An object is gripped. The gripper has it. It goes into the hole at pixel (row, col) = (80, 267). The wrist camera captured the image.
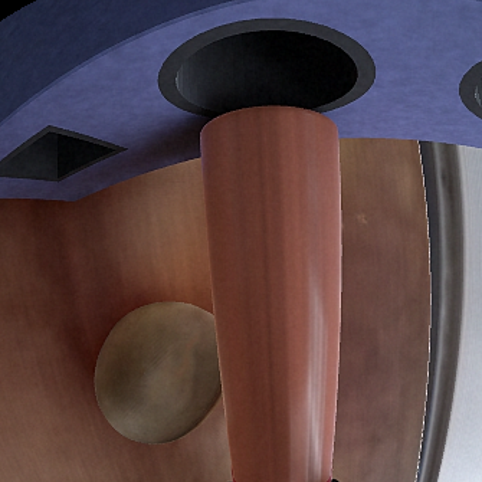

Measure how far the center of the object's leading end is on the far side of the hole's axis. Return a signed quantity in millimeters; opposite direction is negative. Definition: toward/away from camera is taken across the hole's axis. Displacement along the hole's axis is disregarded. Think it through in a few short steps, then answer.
Leading end at [268, 126], hole at [267, 80]
Gap along the axis ≈ 1.7 mm
Pushed straight in, it lands at [268, 120]
Its miss has a component of 39.7 px away from the camera
Scale that way ≈ 2.08 px/mm
Offset = 39.7 / 2.08 = 19.1 mm
Answer: +19.1
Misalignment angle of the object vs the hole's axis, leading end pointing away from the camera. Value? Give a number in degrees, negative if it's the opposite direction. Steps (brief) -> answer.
If it were straight, the object would be seen about 65° from end-on
It's seen about 71° from end-on
Its tail end leans 71 - 65 = 6° away from the camera, so its leading end points toward the camera
Answer: -6
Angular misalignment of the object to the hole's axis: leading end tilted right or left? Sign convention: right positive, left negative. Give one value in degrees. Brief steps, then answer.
Leading end at [268, 126]
50 mm back along its center line: [277, 323]
If it were straight, that would be at [281, 327]
The difference has a component of 3.4 px left
At about 4.14 px/mm, that's 3.4 / 4.14 = 0.8 mm
Its tail end leans asin(0.8 / 50) = 1° that way, so its leading end points right
Answer: +1
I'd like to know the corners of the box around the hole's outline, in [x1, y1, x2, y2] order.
[176, 30, 357, 115]
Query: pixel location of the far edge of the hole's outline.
[269, 114]
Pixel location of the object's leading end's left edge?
[201, 132]
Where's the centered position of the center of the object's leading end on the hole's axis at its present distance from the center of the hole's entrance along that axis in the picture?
[267, 87]
